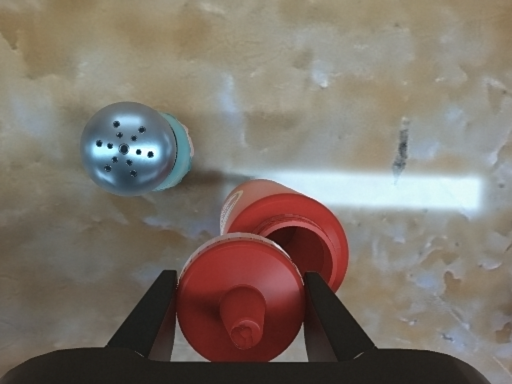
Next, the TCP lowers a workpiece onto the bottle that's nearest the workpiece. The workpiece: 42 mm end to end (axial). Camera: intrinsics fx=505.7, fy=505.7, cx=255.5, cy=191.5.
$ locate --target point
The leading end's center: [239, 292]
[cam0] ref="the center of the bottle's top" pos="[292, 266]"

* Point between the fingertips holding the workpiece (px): [233, 282]
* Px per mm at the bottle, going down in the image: 3.0
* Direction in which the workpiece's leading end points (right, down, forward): [-0.08, -0.08, 0.99]
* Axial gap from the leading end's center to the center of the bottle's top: 7.2 mm
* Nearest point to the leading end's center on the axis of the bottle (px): [296, 271]
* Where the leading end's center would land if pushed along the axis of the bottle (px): [238, 286]
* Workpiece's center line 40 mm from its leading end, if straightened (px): [246, 337]

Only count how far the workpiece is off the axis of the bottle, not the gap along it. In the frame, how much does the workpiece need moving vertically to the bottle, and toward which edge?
6.5 mm, toward the top edge

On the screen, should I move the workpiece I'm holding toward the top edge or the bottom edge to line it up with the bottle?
top

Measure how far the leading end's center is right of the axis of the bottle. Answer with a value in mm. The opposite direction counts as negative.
-18.2

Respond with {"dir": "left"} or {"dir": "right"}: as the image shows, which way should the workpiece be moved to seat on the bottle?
{"dir": "right"}

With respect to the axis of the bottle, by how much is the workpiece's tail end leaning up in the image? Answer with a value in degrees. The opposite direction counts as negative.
0

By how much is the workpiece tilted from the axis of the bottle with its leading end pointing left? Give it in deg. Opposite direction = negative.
0
